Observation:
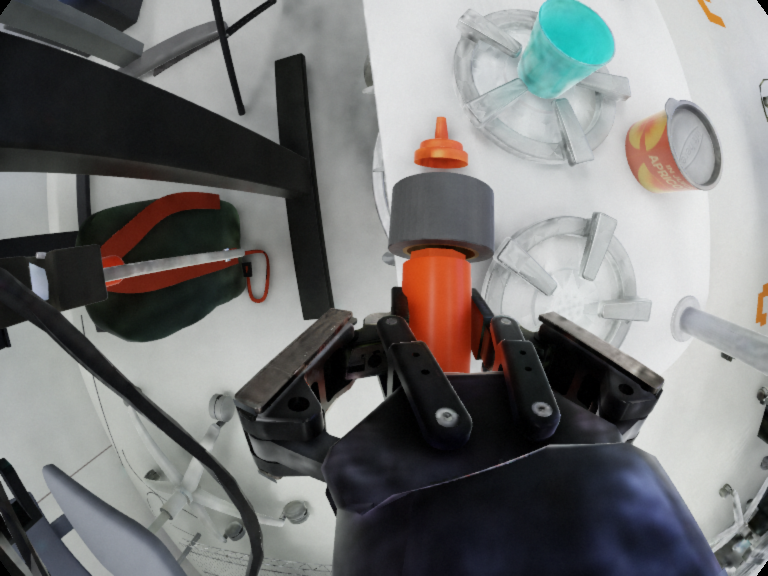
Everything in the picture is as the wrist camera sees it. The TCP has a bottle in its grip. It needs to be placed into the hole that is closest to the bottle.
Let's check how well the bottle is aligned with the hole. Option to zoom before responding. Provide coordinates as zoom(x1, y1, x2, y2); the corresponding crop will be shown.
zoom(360, 210, 520, 370)
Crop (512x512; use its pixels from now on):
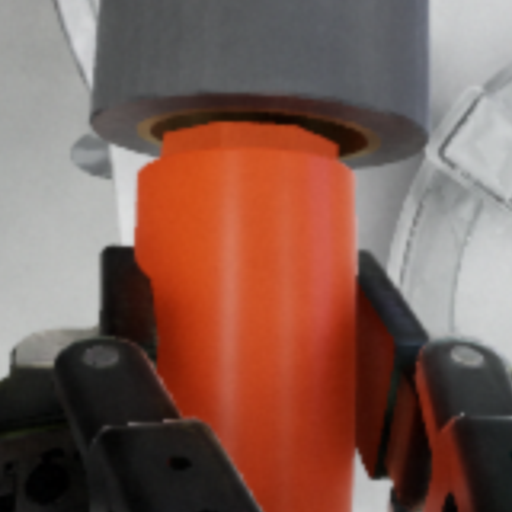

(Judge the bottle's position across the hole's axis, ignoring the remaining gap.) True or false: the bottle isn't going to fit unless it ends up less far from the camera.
False

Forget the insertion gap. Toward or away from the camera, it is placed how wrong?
Too much toward the camera

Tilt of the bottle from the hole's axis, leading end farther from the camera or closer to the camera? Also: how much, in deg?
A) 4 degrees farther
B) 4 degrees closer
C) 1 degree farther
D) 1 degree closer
A

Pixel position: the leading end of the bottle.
(246, 148)

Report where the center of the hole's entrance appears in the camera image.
(258, 138)

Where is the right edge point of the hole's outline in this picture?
(367, 144)

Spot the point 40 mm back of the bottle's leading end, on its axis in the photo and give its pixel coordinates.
(238, 397)

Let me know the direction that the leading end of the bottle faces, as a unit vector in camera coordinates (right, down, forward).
[0.06, -0.98, 0.18]

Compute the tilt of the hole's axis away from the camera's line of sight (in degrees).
77 degrees

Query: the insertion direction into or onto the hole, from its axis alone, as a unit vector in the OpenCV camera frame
[0.08, -0.99, 0.11]

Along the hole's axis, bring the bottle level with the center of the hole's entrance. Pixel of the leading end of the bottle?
(247, 127)

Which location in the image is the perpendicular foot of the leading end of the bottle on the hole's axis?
(258, 158)

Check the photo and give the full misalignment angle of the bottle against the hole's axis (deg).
4 degrees
